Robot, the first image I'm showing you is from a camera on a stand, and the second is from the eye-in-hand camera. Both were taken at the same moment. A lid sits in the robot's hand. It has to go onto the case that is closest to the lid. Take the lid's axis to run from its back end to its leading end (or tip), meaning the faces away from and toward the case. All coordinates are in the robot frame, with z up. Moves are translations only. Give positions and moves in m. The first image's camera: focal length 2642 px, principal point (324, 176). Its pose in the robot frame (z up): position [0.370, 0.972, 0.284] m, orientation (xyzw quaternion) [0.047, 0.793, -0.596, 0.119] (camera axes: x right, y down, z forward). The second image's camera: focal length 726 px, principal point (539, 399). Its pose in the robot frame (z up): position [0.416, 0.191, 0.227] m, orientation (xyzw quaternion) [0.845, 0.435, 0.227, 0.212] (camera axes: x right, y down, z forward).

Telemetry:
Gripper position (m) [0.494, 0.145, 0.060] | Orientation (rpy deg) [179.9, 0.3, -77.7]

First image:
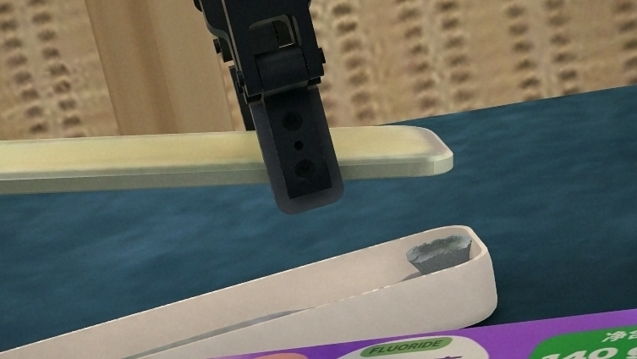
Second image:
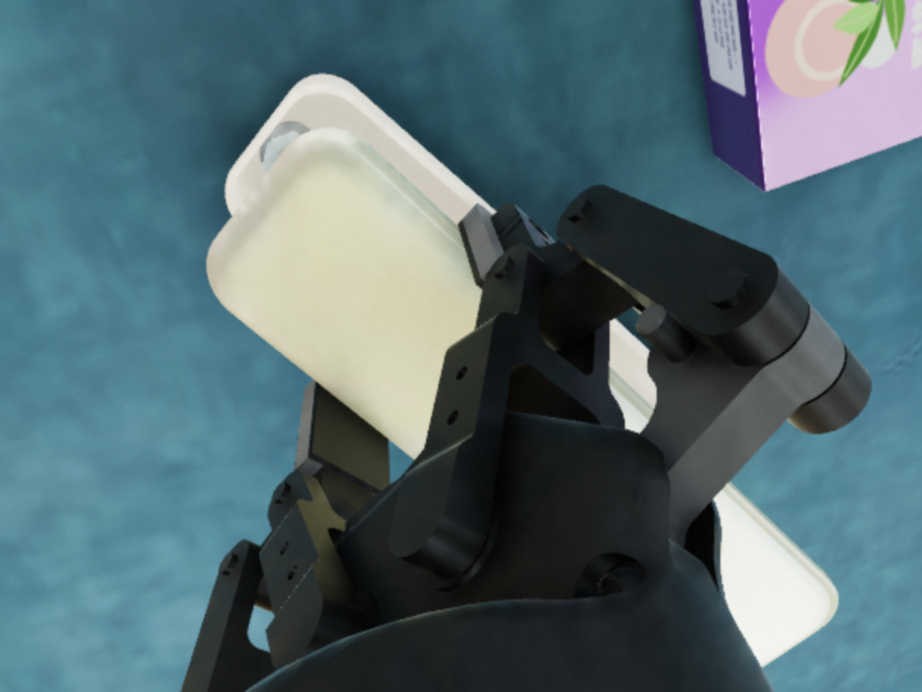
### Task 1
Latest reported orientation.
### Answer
[179.9, 0.3, -77.7]
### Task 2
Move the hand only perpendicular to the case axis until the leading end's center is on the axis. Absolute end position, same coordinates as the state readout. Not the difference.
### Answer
[0.490, 0.146, 0.060]
